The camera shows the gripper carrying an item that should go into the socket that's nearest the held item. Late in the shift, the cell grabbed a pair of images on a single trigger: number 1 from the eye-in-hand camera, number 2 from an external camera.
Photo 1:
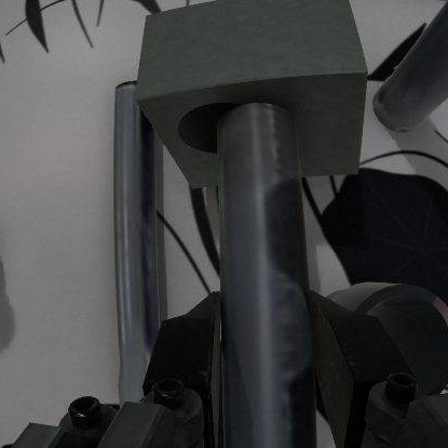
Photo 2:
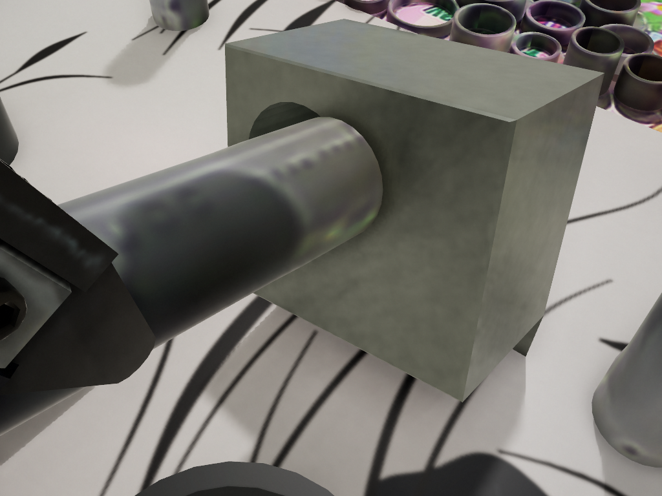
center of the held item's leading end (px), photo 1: (256, 127)
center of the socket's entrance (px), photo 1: (222, 130)
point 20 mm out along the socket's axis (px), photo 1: (223, 177)
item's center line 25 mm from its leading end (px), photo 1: (260, 189)
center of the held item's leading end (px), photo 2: (332, 178)
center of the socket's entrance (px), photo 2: (296, 170)
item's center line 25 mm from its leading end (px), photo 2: (250, 214)
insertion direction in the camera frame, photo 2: [0.62, -0.36, 0.69]
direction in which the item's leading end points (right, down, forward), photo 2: [0.61, -0.35, 0.71]
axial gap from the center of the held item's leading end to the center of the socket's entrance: 3 mm
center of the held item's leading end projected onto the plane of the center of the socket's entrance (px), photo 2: (339, 174)
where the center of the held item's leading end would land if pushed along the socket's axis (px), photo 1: (256, 121)

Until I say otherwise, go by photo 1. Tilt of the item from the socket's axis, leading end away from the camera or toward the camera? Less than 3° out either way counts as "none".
none

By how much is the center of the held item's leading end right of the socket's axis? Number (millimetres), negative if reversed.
12

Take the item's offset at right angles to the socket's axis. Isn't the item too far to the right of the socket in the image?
Yes

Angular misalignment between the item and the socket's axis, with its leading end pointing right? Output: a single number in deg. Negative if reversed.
0

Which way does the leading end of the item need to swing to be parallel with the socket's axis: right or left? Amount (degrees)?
0°

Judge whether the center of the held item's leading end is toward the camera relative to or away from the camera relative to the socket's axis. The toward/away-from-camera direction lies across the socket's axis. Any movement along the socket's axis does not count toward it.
toward

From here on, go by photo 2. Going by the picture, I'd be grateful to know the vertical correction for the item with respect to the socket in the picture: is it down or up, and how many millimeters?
Up, 5 mm

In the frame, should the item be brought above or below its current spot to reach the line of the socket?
Above
